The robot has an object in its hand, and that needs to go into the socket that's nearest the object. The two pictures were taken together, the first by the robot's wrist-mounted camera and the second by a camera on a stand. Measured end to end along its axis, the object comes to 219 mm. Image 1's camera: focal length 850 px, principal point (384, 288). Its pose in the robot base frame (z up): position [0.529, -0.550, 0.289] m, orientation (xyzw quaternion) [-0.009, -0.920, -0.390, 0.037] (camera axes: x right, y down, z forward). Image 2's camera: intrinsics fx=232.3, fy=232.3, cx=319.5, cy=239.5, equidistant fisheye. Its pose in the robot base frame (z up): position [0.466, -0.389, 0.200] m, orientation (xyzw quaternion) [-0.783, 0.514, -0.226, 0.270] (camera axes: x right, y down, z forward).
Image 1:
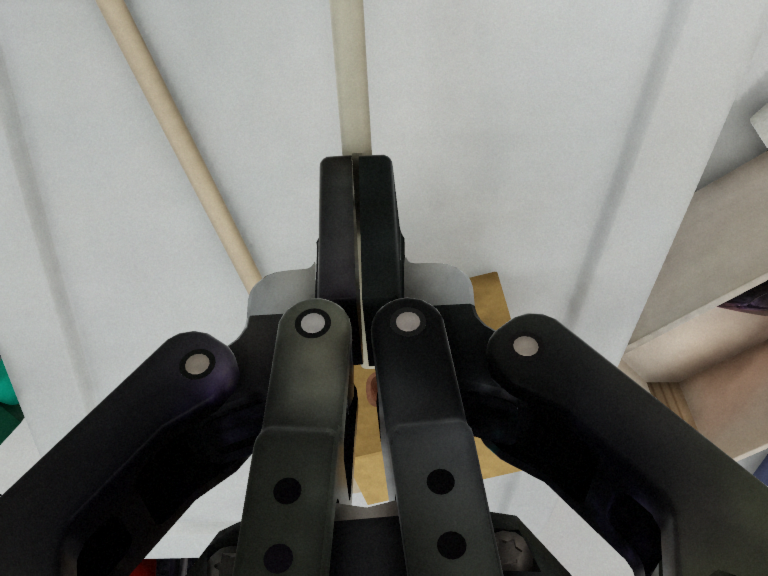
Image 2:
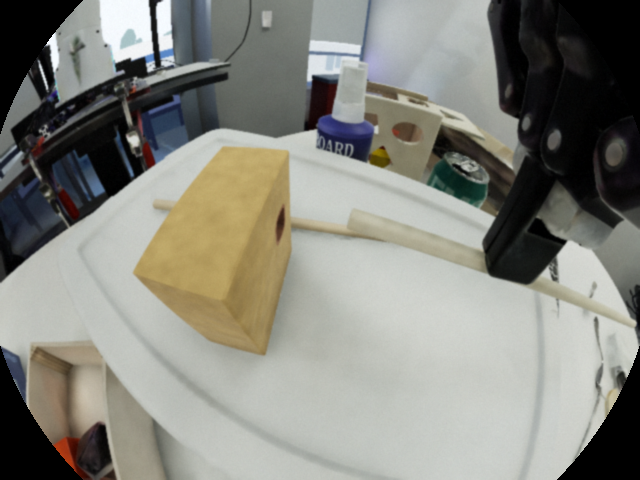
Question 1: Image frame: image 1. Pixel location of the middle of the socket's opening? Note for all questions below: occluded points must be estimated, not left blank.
(388, 386)
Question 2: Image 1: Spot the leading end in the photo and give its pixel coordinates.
(371, 360)
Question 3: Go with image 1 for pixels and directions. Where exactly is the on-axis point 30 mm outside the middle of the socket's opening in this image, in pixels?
(362, 318)
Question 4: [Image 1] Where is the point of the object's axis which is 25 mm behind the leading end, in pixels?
(367, 292)
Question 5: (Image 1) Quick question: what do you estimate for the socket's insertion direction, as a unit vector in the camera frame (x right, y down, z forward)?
[0.23, 0.66, 0.71]
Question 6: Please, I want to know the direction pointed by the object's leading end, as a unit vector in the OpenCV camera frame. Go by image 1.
[0.03, 0.70, 0.72]
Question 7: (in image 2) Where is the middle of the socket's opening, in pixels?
(280, 224)
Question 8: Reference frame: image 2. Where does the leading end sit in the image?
(349, 218)
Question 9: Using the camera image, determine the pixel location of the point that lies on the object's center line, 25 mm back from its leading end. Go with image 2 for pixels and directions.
(424, 242)
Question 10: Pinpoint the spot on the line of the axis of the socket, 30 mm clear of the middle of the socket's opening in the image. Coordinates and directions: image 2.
(368, 238)
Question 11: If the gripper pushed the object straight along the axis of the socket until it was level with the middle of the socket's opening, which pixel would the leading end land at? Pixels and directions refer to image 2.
(279, 207)
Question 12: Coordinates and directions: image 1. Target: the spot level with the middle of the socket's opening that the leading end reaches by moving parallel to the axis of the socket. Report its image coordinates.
(391, 409)
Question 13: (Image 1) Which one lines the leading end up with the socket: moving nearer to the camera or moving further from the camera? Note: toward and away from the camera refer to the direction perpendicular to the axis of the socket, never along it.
further
